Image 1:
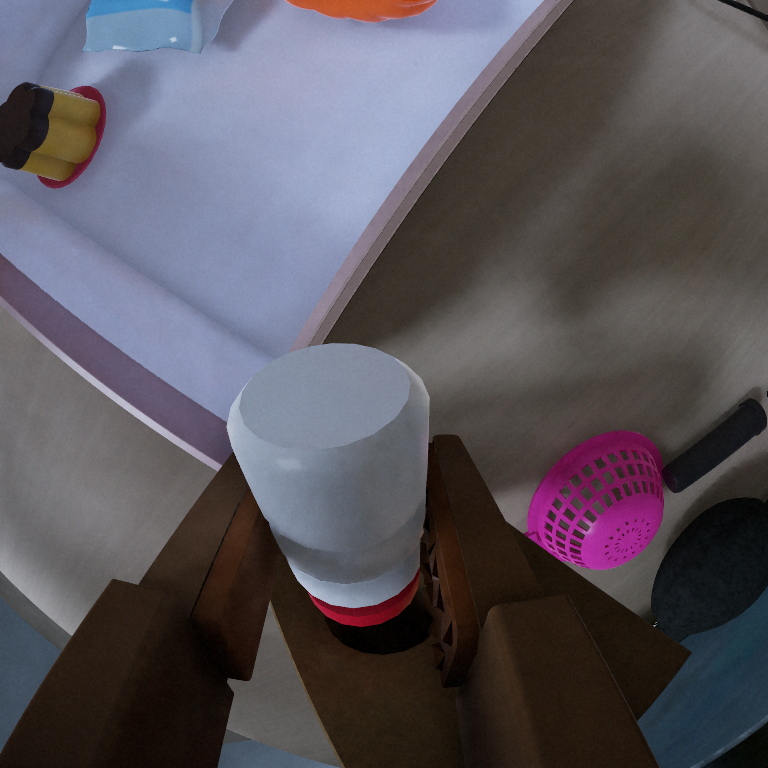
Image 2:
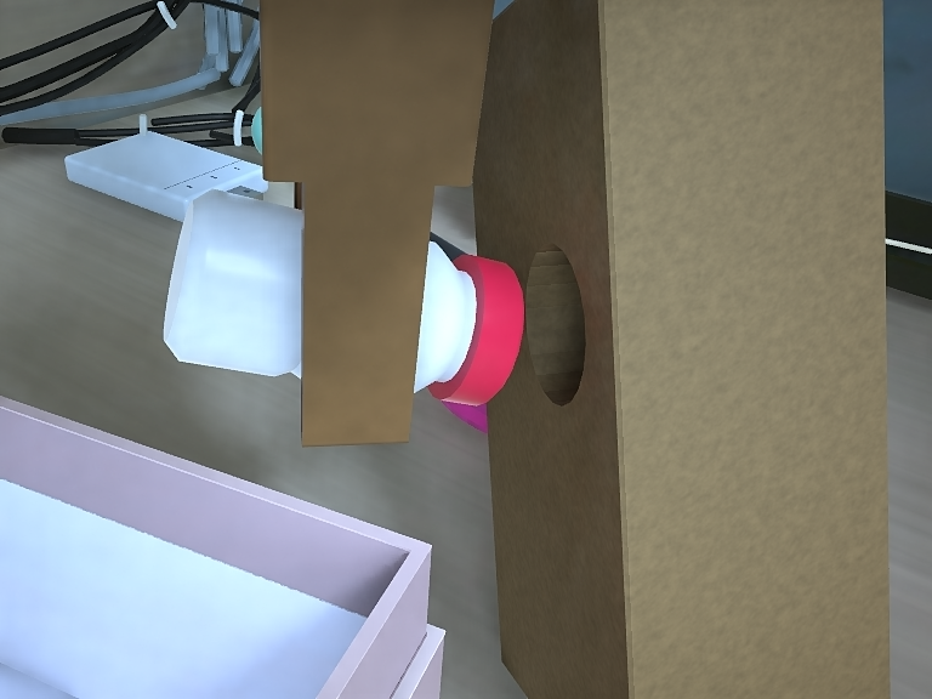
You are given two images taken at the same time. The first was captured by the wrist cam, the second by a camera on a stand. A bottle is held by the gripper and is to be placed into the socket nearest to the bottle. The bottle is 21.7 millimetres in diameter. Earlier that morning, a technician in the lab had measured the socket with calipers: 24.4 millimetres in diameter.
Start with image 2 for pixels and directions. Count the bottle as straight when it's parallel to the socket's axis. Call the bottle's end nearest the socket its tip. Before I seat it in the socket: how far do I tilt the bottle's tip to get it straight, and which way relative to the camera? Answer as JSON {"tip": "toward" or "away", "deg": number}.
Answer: {"tip": "toward", "deg": 8.9}
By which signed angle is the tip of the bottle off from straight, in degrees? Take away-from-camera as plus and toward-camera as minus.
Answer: +8.9°
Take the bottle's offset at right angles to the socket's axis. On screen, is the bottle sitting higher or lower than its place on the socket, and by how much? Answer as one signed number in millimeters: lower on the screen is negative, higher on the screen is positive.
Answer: -1 mm
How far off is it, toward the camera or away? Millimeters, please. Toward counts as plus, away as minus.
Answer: +3 mm
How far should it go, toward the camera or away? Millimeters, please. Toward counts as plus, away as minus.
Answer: -3 mm
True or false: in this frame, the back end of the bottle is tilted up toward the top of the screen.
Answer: True
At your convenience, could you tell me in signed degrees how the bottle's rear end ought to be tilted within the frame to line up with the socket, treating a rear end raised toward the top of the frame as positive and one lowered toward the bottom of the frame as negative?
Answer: -15.0°
